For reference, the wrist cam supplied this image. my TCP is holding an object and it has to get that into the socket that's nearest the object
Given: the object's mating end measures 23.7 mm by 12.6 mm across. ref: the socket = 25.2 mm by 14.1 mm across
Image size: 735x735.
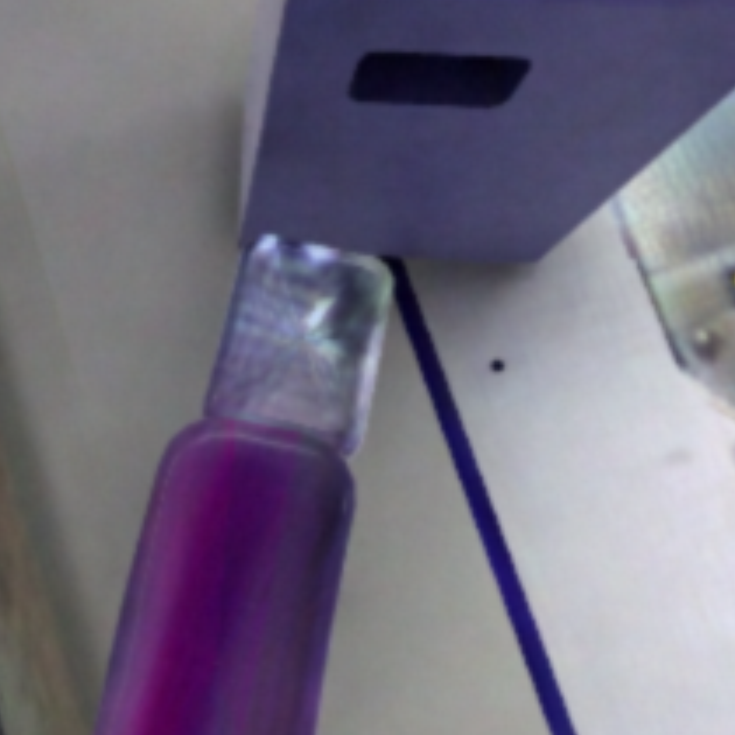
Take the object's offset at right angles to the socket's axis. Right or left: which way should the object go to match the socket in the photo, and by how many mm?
Right, 17.3 mm

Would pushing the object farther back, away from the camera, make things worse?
Yes

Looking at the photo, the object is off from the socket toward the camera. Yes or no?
No

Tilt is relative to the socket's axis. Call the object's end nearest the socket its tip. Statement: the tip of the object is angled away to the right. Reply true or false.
true

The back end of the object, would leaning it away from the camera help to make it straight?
Yes

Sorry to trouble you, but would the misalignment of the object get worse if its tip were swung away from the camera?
Yes
